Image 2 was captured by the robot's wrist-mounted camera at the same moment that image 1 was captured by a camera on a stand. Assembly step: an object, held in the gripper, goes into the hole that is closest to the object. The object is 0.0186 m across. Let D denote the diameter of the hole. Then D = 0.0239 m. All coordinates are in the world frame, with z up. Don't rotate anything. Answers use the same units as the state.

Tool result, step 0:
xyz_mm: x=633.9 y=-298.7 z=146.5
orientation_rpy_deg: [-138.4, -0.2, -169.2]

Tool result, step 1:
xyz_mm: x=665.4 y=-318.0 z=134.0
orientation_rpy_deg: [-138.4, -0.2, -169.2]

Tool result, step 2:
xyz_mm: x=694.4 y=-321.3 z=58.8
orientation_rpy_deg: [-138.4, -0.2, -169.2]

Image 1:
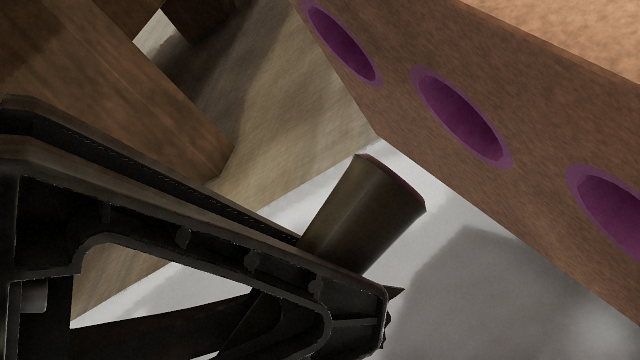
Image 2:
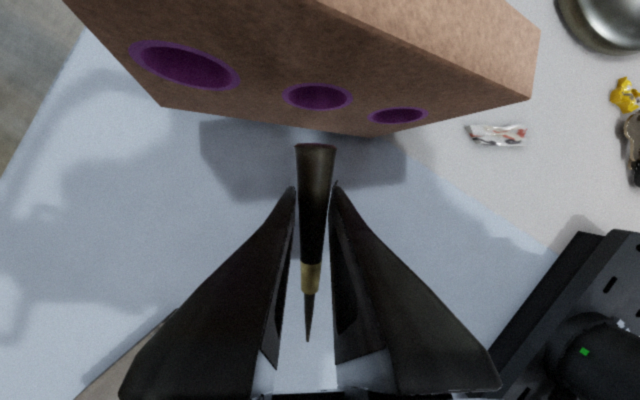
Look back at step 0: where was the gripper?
x=633.9 y=-298.7 z=146.5
